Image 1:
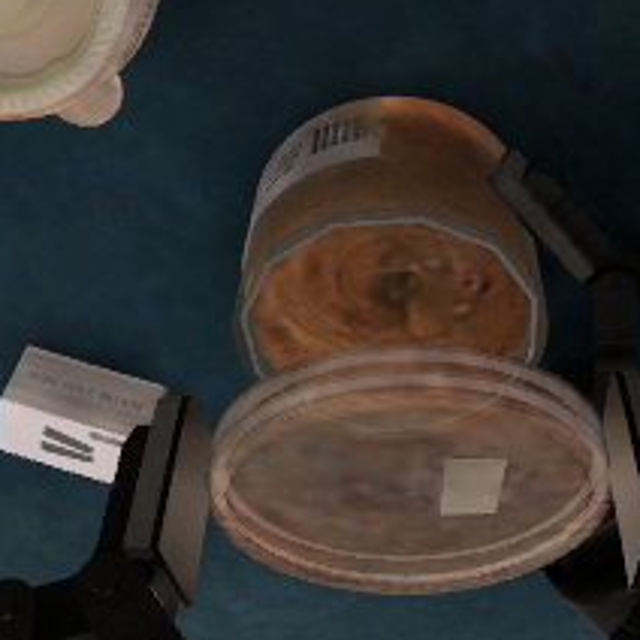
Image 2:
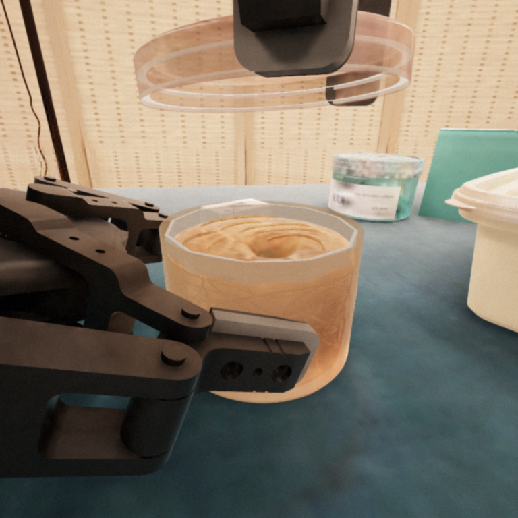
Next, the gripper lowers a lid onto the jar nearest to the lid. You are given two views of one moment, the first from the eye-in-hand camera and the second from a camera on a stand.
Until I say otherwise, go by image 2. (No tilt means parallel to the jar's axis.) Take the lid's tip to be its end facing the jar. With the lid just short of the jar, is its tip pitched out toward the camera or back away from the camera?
Out toward the camera
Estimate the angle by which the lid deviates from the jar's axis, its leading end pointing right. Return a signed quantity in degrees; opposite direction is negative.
4
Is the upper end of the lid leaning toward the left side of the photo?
Yes
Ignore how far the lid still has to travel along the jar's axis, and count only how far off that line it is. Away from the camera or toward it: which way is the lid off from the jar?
toward
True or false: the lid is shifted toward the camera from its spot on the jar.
True
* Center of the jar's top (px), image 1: (390, 338)
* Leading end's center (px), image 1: (409, 470)
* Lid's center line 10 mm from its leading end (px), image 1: (409, 510)
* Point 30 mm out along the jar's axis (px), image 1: (391, 426)
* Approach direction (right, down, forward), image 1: [0.00, -0.64, 0.77]
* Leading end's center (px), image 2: (272, 99)
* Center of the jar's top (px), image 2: (261, 225)
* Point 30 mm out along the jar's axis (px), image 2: (262, 150)
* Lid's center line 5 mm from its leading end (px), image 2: (271, 83)
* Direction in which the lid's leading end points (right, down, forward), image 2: [0.06, 0.93, 0.36]
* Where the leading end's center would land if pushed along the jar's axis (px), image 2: (268, 229)
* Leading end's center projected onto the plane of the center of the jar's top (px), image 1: (405, 324)
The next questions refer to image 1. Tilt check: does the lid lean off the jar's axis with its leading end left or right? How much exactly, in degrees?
0°
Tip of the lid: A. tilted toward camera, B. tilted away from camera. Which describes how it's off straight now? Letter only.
A
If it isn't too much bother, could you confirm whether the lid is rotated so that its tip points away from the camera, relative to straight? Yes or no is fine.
No
